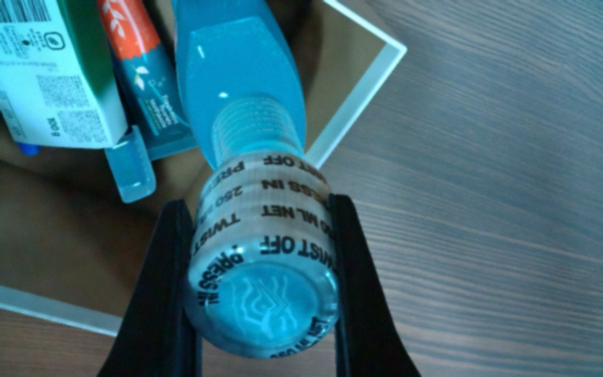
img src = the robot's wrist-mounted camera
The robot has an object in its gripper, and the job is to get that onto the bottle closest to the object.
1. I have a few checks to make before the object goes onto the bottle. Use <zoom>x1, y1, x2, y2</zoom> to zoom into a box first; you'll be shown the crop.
<zoom>130, 30, 430, 330</zoom>
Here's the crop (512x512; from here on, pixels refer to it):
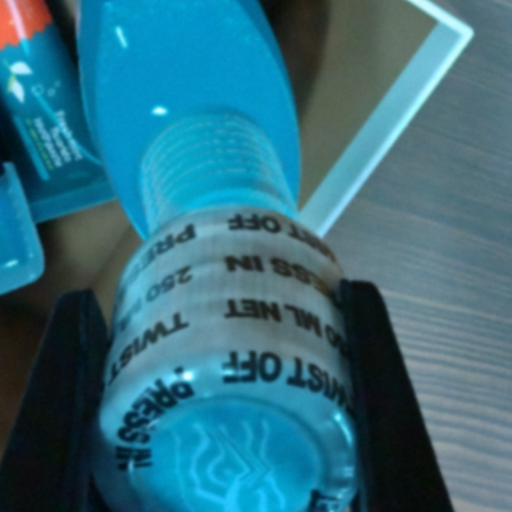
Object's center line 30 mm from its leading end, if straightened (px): (273, 445)
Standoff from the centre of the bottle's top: 0.0172 m
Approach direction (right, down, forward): [-0.20, -0.58, 0.79]
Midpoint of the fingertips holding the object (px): (232, 312)
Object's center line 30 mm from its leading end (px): (228, 434)
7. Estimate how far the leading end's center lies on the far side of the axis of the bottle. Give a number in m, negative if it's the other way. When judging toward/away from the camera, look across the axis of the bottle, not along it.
-0.0051
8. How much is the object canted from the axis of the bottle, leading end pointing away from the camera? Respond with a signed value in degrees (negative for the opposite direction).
6
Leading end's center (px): (233, 294)
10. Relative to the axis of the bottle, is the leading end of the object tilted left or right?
Right
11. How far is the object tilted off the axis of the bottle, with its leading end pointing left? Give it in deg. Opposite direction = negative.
-9
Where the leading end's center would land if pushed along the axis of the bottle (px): (216, 228)
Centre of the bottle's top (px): (231, 251)
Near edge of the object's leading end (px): (209, 198)
